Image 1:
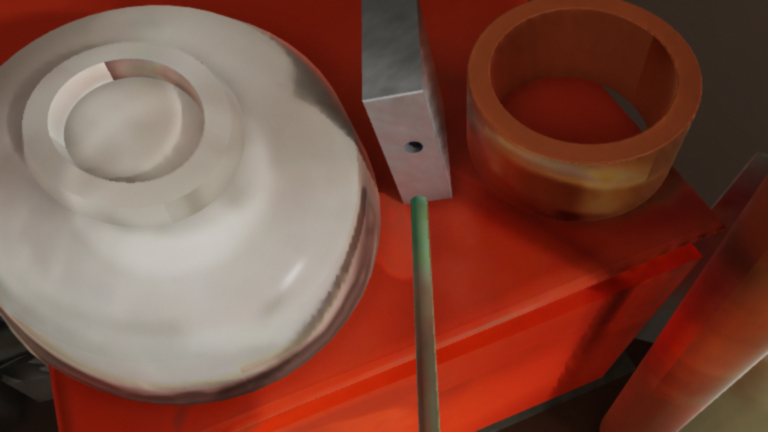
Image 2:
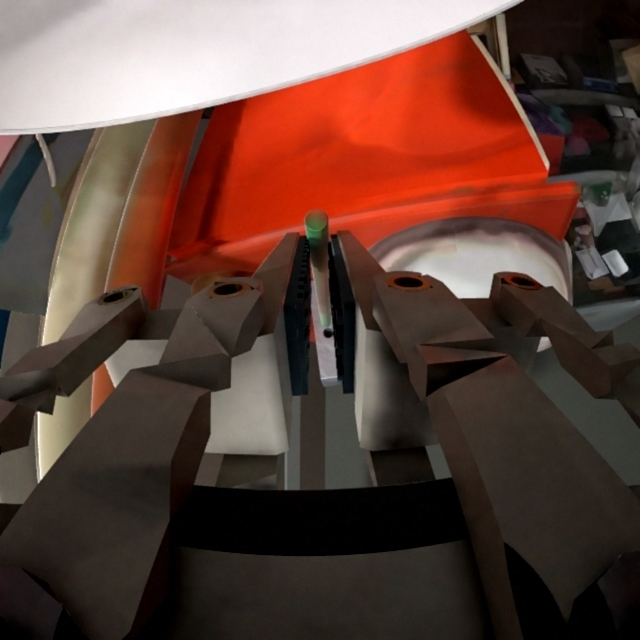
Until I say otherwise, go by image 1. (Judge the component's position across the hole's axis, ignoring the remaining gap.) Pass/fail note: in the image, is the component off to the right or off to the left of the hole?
Off to the right

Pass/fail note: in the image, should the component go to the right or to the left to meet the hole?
To the left

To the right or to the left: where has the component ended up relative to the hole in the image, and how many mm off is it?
To the right, 1.0 mm

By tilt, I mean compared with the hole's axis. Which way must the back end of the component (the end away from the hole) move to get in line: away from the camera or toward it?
Away from the camera
